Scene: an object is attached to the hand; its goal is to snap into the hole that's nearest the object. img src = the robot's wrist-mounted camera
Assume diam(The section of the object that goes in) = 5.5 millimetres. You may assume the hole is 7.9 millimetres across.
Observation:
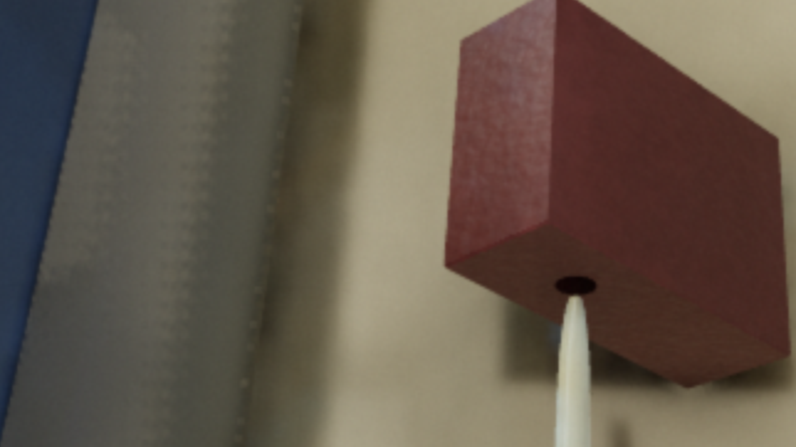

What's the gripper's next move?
Tilt the object's back end 22.6° away from the camera, pivoting on its leading end. Shift the object 9 mm away from the camera. Then slide it straight in.
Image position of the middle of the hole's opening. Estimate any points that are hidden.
[575, 285]
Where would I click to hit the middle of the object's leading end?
[575, 298]
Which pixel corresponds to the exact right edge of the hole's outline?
[597, 286]
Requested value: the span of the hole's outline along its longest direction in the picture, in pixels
42 px
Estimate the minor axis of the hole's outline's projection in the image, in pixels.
19 px
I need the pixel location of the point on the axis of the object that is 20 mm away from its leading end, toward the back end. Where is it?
[573, 374]
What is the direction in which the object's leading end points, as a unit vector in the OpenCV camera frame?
[0.06, -0.59, 0.80]
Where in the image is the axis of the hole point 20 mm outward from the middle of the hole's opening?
[573, 383]
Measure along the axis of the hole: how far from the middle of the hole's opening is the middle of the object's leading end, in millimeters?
7 mm
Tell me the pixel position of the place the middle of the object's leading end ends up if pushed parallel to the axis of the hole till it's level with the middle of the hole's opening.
[576, 264]
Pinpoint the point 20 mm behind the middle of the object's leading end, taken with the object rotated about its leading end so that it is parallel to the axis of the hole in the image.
[572, 400]
